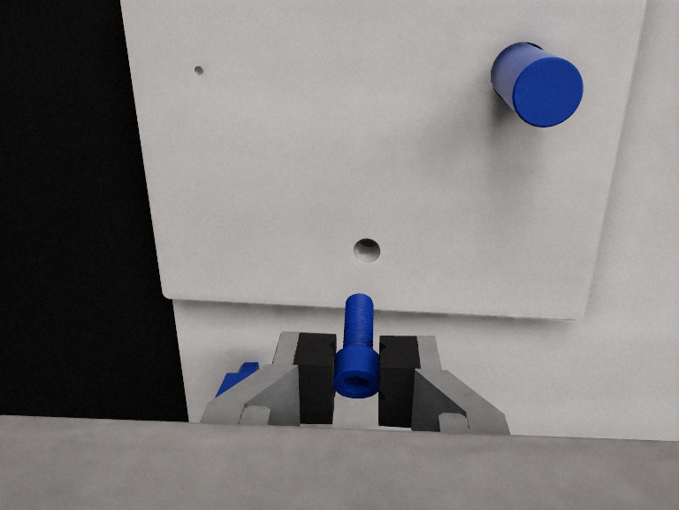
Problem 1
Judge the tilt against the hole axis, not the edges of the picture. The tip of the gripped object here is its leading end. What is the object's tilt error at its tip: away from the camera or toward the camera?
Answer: The tip is off by 18° toward the camera.

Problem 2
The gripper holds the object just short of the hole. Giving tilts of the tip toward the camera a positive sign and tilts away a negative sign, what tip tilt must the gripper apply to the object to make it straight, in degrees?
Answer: -18°

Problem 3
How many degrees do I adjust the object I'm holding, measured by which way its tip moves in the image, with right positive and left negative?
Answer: 5°

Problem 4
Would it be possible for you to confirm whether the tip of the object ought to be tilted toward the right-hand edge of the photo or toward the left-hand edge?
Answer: It ought to be tilted toward the right-hand edge.

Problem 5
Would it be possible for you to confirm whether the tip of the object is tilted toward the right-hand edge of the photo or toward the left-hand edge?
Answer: It is tilted toward the left-hand edge.

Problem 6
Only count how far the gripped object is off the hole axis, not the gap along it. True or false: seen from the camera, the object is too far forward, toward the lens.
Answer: False

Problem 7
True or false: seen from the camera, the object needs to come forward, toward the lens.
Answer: True

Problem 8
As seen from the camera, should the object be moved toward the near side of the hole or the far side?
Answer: near
